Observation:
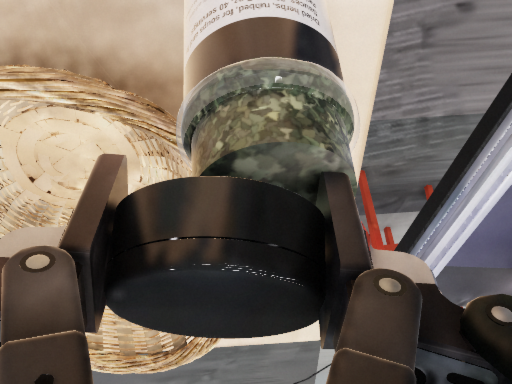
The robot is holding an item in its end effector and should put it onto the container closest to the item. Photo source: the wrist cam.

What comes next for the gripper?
Tilt the item's rear end 5 deg right and 8 deg toward the camera, pivoting on its leading end. Shift the item 14 mm right and 4 mm away from the camera. Then guide it straight on.
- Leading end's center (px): [220, 228]
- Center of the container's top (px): [274, 196]
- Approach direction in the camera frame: [-0.07, -0.80, 0.60]
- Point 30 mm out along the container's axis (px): [286, 305]
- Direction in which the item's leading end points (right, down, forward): [0.02, -0.88, 0.48]
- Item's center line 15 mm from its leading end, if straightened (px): [223, 285]
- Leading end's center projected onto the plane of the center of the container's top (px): [219, 192]
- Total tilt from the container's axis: 10 deg
